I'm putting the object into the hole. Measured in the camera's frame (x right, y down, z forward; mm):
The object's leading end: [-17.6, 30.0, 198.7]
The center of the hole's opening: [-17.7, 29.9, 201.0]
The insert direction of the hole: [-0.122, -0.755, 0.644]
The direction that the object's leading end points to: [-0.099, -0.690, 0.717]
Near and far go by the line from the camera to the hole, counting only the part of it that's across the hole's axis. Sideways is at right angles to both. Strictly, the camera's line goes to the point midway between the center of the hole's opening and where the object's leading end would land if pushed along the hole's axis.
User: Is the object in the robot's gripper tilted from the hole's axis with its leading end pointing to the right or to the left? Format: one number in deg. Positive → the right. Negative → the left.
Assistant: 1

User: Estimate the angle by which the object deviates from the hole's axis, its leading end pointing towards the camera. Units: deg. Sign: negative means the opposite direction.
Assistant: -6

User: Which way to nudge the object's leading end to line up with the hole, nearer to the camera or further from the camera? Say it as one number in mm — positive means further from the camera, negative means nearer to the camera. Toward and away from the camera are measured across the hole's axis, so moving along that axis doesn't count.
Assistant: 1.7
